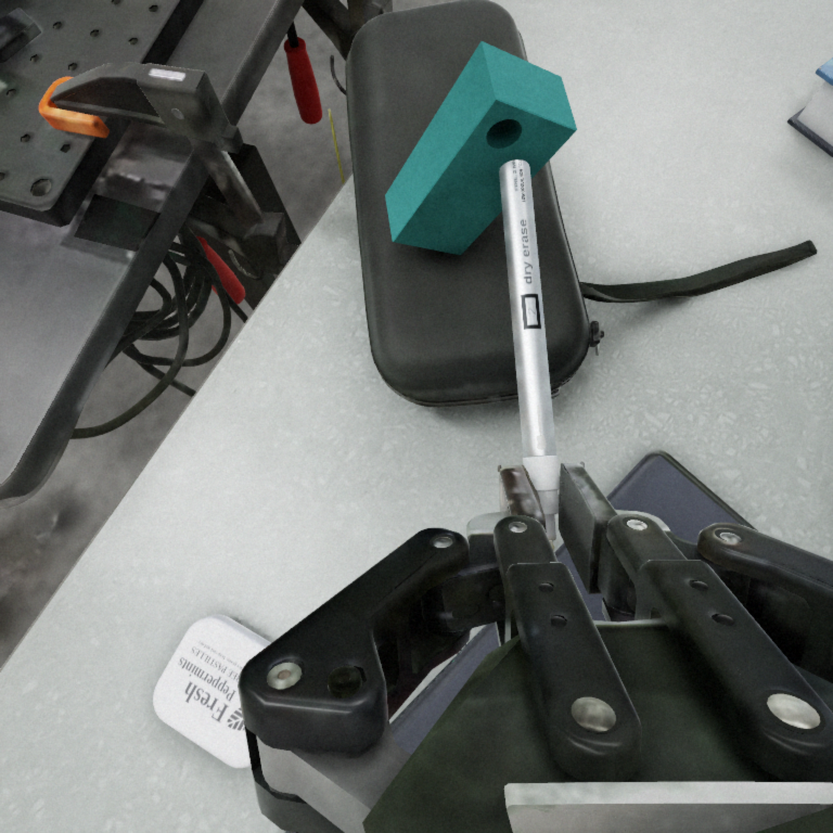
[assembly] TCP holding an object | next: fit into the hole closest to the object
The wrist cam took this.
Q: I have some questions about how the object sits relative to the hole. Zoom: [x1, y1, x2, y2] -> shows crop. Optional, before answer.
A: [430, 110, 610, 290]
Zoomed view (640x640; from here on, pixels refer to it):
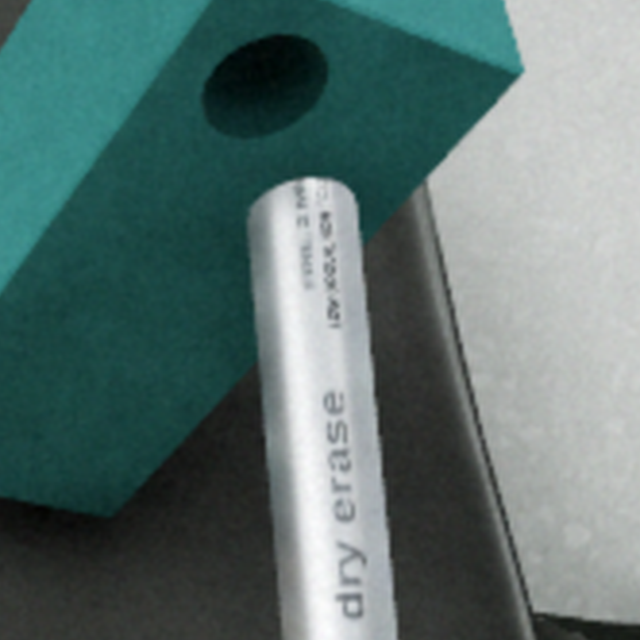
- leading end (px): (300, 205)
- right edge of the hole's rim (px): (328, 63)
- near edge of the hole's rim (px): (252, 40)
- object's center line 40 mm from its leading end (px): (337, 606)
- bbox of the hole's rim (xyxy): [201, 34, 328, 138]
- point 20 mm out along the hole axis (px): (307, 257)
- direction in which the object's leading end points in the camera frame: [-0.06, -0.99, 0.12]
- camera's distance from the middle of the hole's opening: 20.7 cm

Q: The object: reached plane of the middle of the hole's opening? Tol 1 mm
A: no
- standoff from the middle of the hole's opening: 12.1 mm
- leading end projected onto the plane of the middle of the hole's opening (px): (275, 105)

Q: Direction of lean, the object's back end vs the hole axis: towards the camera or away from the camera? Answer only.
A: away

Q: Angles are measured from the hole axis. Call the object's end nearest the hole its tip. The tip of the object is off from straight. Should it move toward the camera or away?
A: away

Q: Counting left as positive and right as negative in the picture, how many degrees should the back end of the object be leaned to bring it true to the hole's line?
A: -8.0°

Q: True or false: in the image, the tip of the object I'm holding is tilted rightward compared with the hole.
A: True

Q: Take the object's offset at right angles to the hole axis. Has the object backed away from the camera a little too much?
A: Yes
